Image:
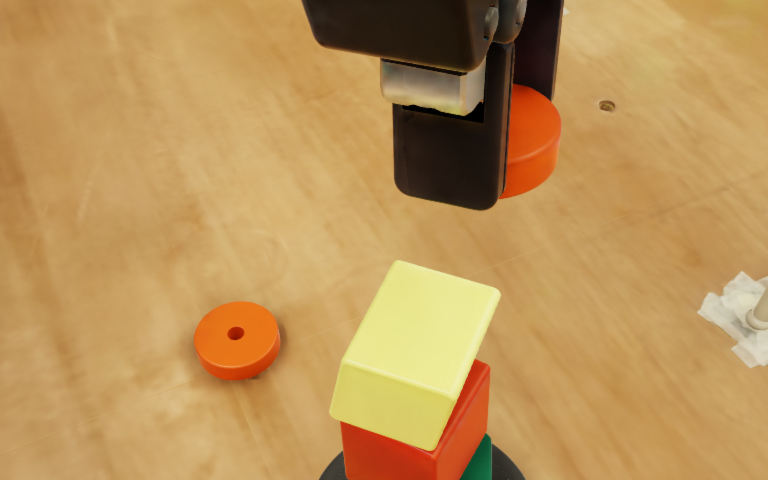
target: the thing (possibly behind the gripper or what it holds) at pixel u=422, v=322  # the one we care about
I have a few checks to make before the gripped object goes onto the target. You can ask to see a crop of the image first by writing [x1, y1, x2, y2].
[260, 40, 690, 470]
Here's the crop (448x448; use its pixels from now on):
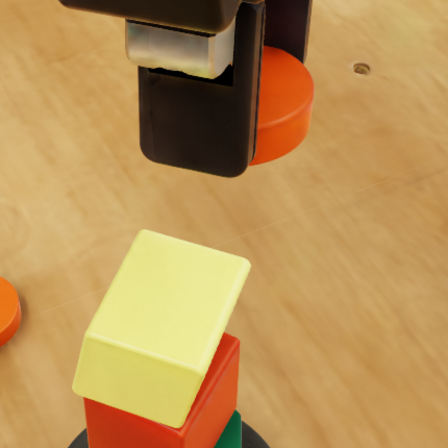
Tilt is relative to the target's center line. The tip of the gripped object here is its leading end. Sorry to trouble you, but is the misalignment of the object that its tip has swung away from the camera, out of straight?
No
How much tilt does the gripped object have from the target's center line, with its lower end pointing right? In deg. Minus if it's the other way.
-1
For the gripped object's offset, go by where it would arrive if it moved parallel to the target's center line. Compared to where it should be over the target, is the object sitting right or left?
right
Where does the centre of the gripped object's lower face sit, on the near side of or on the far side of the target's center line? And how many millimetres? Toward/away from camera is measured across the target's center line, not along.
18.7 mm to the far side
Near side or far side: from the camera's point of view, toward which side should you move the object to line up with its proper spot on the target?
Near side
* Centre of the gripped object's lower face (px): (223, 119)
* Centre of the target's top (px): (169, 293)
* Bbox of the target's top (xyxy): [83, 225, 251, 371]
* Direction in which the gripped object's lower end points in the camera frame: [0.00, 0.78, 0.63]
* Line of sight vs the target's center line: 38°
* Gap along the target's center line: 36.7 mm
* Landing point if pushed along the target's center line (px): (218, 233)
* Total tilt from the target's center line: 8°
